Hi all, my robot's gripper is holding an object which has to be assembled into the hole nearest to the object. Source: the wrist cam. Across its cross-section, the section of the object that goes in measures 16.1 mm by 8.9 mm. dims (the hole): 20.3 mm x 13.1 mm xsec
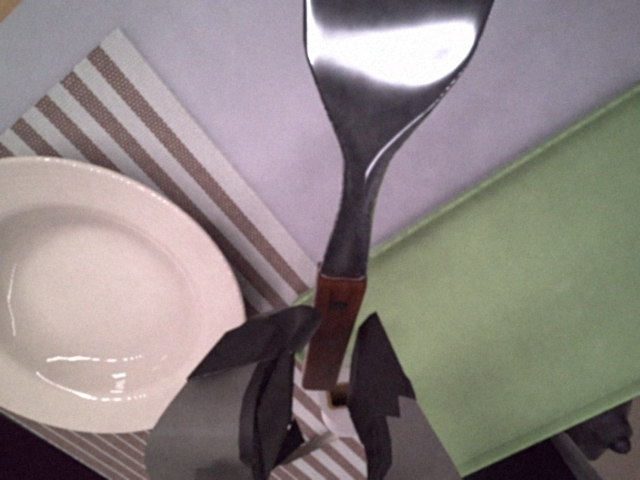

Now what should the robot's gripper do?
Tilt the object's back end 7 degrees to the left and 3 degrees away from the viewer, pivoting on its leading end. Turn it 6 degrees anticlockwise, as seen from its back end. Move the object 14 mm to the right and 14 mm away from the viewer. Then guide it straight in.
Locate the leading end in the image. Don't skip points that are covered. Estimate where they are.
(318, 382)
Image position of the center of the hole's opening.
(345, 394)
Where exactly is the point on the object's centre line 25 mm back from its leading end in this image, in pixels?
(321, 364)
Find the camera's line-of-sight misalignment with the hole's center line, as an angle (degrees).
17 degrees
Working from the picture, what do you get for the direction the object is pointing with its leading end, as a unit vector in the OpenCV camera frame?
[-0.07, 0.61, 0.79]
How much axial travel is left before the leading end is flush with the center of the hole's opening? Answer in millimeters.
70 mm
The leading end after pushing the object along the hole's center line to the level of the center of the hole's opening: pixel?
(325, 420)
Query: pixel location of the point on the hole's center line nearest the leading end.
(344, 351)
